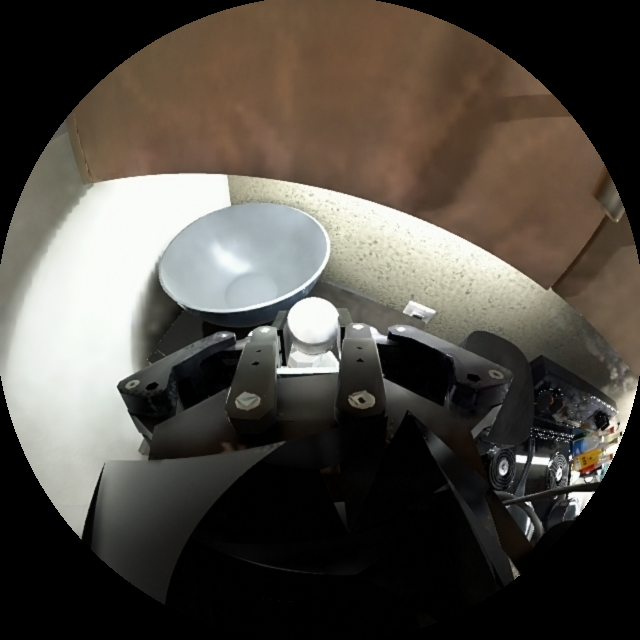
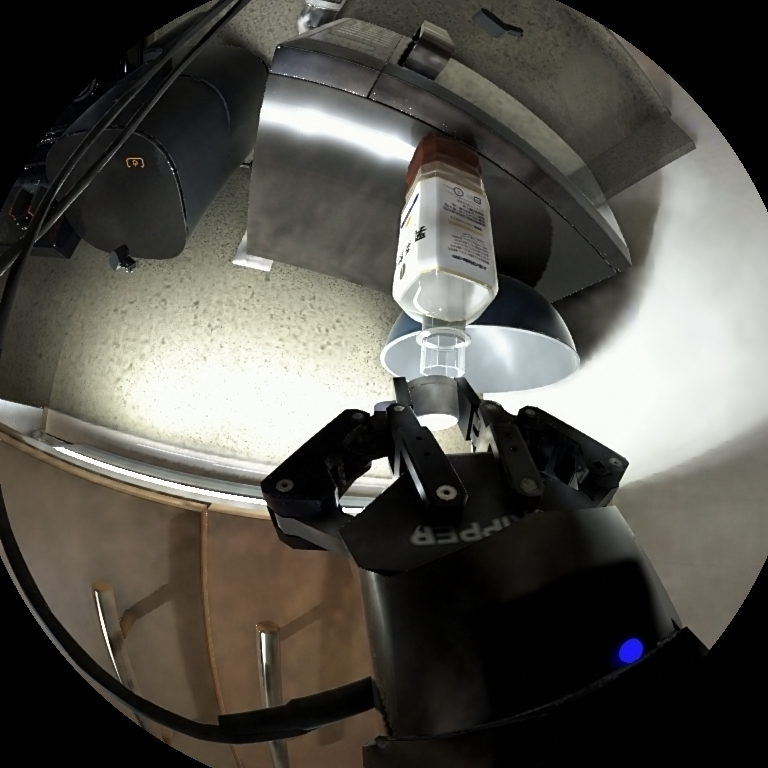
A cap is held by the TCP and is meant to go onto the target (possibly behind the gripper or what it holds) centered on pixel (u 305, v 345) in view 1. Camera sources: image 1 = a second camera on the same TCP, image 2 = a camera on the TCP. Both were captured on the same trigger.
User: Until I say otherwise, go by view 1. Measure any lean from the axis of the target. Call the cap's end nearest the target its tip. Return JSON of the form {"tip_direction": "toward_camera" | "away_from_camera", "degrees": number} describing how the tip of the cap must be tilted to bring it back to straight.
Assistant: {"tip_direction": "toward_camera", "degrees": 14}
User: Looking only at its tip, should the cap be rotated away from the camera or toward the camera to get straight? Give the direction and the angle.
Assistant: Toward the camera, 14°
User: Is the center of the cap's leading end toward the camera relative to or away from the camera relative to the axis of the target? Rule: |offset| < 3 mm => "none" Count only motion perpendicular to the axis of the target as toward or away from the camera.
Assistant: Away
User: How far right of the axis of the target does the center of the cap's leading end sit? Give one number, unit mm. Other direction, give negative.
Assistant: +4.8
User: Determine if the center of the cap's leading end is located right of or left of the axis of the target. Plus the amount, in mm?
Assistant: Right, 4.8 mm
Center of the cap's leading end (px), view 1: (314, 332)
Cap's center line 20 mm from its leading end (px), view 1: (312, 322)
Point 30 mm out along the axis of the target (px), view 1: (307, 320)
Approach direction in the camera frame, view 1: [-0.10, 0.56, 0.82]
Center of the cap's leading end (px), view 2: (430, 387)
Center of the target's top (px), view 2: (441, 372)
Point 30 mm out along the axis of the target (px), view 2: (438, 424)
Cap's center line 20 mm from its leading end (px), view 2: (432, 419)
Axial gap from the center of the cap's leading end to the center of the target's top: 8.4 mm
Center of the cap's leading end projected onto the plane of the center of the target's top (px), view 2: (431, 373)
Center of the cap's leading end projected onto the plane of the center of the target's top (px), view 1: (313, 339)
